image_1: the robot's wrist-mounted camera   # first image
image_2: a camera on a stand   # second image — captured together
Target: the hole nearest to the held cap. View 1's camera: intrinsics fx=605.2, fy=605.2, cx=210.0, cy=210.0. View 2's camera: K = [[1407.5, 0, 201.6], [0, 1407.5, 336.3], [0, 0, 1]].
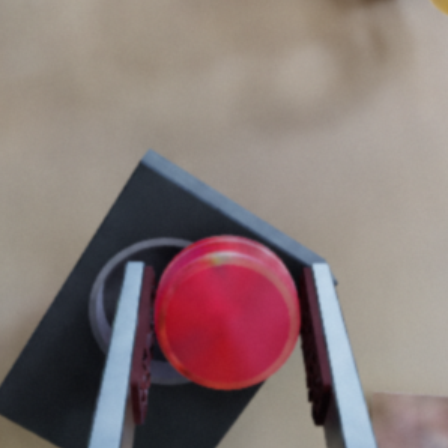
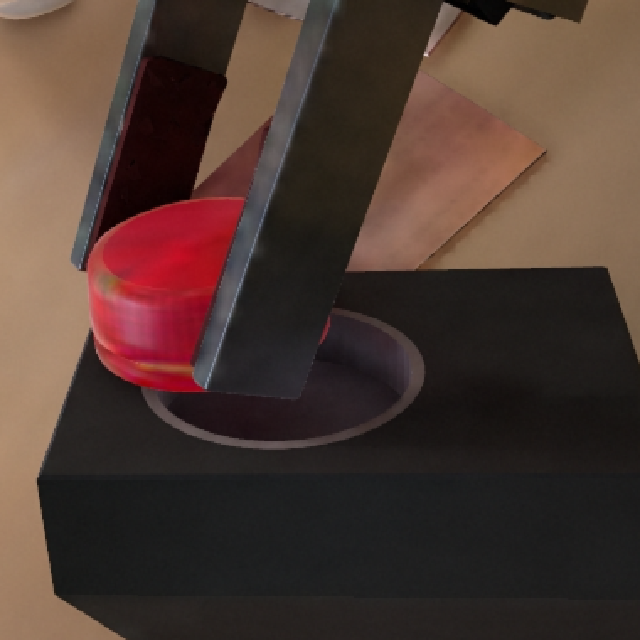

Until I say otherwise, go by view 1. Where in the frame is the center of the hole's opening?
[167, 313]
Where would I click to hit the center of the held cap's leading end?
[226, 302]
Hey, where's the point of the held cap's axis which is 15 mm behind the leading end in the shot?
[227, 322]
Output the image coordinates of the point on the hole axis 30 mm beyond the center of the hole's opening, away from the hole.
[158, 362]
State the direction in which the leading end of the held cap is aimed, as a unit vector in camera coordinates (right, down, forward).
[0.01, -0.19, 0.98]
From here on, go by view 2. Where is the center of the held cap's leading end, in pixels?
[212, 329]
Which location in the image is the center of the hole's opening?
[281, 370]
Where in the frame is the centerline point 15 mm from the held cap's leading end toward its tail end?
[202, 253]
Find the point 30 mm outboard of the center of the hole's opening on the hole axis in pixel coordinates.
[273, 204]
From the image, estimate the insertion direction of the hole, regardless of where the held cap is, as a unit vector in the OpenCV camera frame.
[0.07, 0.87, 0.48]
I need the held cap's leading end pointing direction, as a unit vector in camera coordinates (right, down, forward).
[0.12, 0.86, 0.49]
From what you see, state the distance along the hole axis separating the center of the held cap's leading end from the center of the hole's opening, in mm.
1.0 mm
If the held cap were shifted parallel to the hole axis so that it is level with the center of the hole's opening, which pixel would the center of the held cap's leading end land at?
[212, 335]
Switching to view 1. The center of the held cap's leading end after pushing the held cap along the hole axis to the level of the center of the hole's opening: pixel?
[226, 301]
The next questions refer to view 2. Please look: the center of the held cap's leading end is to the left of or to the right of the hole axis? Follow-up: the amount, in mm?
Left, 11.3 mm
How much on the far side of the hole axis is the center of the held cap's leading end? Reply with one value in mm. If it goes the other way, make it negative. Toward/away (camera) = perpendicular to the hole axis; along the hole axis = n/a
13.8
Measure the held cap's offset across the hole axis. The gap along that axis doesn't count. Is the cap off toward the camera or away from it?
away
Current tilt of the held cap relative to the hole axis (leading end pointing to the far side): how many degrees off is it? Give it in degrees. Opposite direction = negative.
1
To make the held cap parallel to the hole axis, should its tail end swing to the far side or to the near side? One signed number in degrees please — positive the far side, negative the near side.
1
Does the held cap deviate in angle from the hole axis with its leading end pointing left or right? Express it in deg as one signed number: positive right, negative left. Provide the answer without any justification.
3
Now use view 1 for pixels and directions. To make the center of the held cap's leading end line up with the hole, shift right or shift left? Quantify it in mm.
Left, 17.1 mm
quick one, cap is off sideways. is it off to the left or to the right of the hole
to the right
